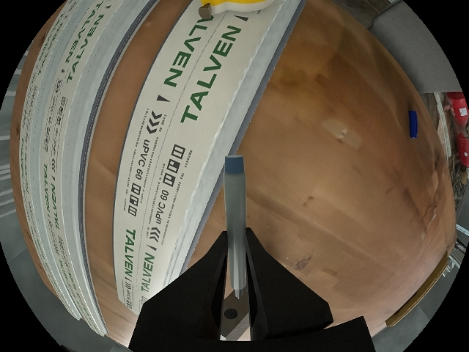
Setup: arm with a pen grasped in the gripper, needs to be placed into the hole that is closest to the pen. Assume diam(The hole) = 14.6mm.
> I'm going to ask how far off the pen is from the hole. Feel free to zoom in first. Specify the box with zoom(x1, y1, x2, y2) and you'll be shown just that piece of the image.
zoom(180, 250, 280, 350)
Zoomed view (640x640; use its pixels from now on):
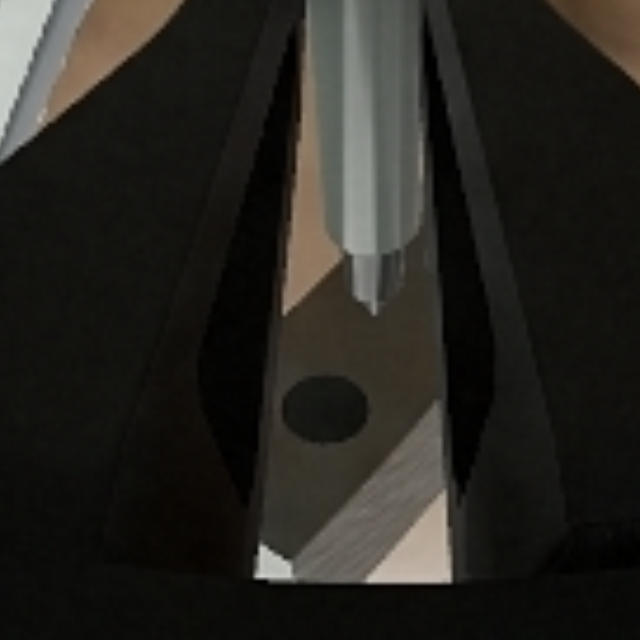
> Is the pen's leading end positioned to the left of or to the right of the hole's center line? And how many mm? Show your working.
Leading end at x=374, y=310, hole at x=325, y=408
Gap along the axis ≈ 30.3 mm
Pushed straight in, it lands at x=373, y=399
Its miss has a component of 48.6 px to the right
Scale that way ≈ 6.0 px/mm
Offset = 48.6 / 6.0 = 8.1 mm
Answer: Right, 8.1 mm
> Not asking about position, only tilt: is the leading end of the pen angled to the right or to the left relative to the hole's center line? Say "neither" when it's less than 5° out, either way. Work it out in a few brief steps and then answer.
Leading end at x=374, y=310
50 mm back along its center line: x=367, y=92
If it were straight, that would be at x=376, y=92
The difference has a component of 8.4 px to the left
At about 8.26 px/mm, that's 8.4 / 8.26 = 1.0 mm
Its tail end leans asin(1.0 / 50) = 1° that way, so its leading end points to the right
Answer: neither
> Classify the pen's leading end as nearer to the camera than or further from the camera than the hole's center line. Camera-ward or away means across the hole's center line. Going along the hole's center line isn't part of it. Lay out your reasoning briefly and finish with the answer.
Leading end at x=374, y=310, hole at x=325, y=408
Gap along the axis ≈ 30.3 mm
Pushed straight in, it lands at x=373, y=399
Its miss has a component of 8.7 px further from the camera
Scale that way ≈ 4.72 px/mm
Offset = 8.7 / 4.72 = 1.8 mm
Answer: Further
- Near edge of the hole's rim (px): x=325, y=444
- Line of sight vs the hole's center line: 28°
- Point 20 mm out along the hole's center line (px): x=321, y=353
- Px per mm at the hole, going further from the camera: 4.7
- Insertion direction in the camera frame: [0.01, 0.97, 0.26]
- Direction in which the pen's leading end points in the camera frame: [0.03, 0.97, 0.26]
